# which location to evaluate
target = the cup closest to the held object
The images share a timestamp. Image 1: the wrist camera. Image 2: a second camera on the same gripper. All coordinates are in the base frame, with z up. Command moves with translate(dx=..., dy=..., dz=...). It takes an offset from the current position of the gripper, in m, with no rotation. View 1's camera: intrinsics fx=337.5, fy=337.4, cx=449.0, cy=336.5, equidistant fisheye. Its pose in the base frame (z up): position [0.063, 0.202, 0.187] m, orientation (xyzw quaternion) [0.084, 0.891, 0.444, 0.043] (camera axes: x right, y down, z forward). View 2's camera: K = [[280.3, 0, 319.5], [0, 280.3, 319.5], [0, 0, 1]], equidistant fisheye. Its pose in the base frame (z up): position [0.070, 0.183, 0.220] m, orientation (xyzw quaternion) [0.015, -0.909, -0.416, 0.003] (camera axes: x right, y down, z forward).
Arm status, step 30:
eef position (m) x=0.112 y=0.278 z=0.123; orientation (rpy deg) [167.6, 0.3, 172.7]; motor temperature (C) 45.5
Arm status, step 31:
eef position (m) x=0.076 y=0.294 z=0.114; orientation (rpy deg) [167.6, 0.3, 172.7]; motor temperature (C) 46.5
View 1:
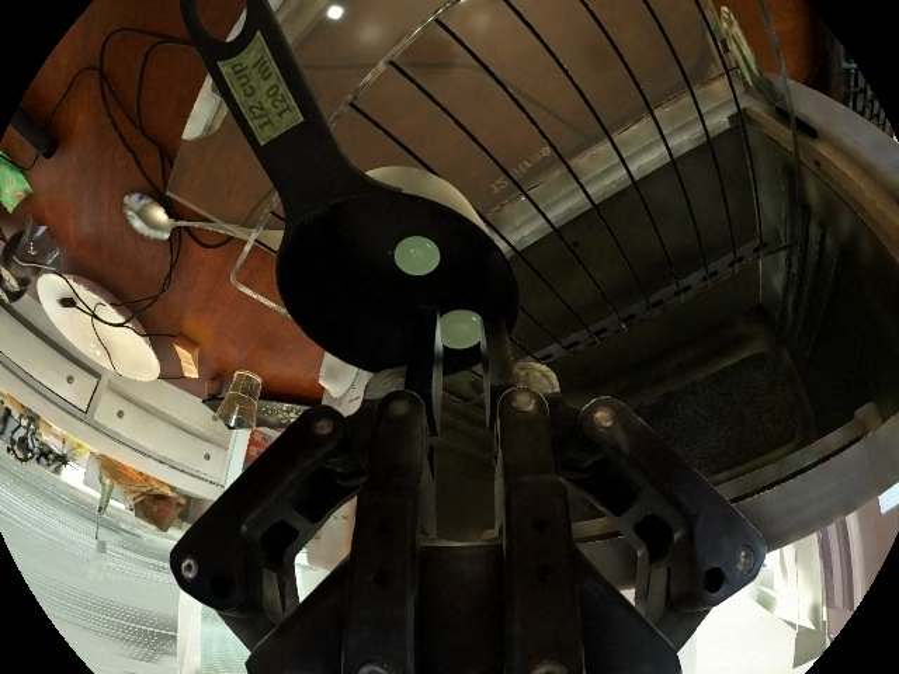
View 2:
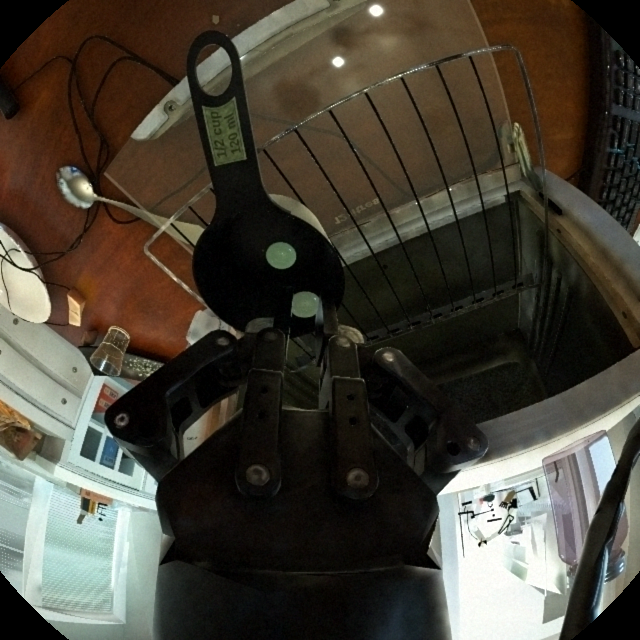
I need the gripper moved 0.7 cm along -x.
translate(dx=-0.007, dy=0.000, dz=0.000)
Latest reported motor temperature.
46.5 C
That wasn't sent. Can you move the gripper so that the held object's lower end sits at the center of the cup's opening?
translate(dx=0.020, dy=-0.008, dz=-0.002)
